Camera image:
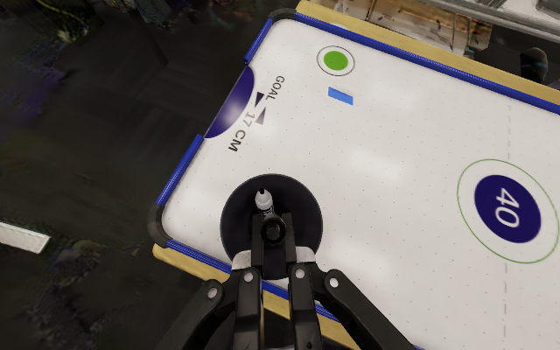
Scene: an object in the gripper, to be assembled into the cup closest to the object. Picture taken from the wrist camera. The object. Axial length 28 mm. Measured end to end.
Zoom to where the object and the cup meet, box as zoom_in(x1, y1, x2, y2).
zoom_in(160, 100, 380, 320)
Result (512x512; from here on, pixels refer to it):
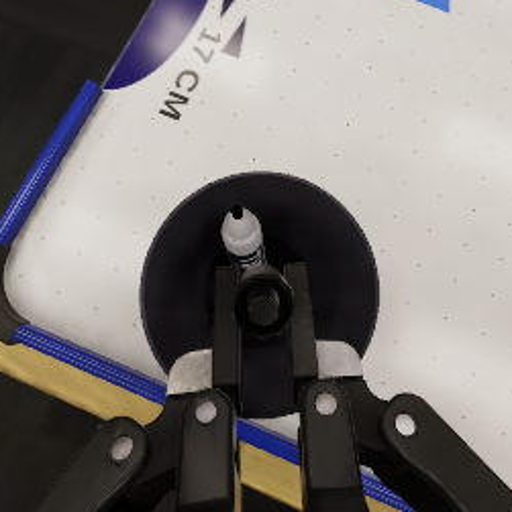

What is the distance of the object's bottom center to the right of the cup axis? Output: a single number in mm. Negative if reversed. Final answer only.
0

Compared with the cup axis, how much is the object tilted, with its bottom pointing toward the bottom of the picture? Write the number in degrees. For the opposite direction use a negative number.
-15

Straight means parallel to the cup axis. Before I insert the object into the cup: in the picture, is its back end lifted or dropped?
Dropped

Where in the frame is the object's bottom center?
[261, 287]

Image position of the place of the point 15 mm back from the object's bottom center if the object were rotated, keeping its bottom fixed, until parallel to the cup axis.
[262, 285]

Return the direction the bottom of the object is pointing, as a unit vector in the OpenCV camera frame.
[-0.06, 0.03, 1.00]

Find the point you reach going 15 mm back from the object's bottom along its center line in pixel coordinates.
[262, 298]

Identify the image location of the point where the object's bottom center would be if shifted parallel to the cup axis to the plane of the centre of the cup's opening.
[261, 287]

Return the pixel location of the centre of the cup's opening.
[261, 285]

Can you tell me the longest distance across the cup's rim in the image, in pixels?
239

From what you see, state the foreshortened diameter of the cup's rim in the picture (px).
229

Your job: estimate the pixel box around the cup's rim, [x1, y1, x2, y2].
[145, 175, 375, 413]

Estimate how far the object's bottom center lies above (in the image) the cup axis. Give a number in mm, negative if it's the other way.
-1

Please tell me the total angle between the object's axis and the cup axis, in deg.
15
